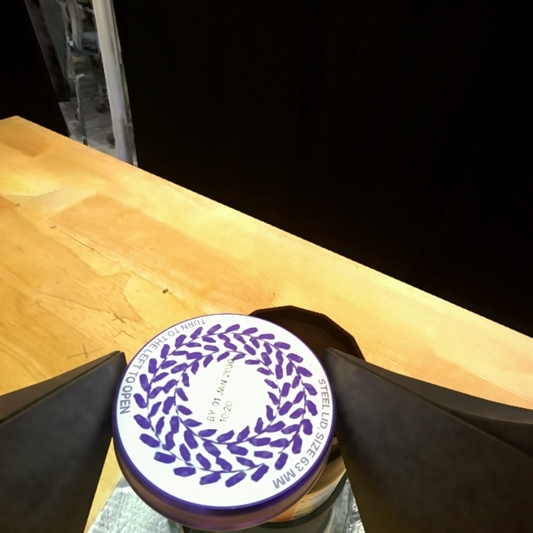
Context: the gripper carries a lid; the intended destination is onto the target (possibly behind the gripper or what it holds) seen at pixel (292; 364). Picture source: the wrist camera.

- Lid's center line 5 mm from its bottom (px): (227, 397)
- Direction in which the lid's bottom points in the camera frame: [-0.10, 0.79, 0.60]
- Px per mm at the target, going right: 2.6
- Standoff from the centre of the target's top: 11.6 mm
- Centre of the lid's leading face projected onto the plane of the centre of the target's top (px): (226, 423)
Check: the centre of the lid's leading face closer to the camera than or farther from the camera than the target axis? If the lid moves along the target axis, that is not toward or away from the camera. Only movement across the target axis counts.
Closer
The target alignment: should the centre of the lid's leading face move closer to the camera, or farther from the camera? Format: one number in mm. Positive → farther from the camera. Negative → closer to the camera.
26.7
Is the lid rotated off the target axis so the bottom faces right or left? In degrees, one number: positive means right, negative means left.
-0.4
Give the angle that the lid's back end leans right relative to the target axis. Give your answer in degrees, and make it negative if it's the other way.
0.4
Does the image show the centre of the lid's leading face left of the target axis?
Yes
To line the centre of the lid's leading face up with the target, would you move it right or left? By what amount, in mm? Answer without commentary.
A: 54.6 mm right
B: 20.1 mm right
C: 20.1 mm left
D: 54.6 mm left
B
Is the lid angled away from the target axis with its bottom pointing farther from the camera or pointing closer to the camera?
Closer
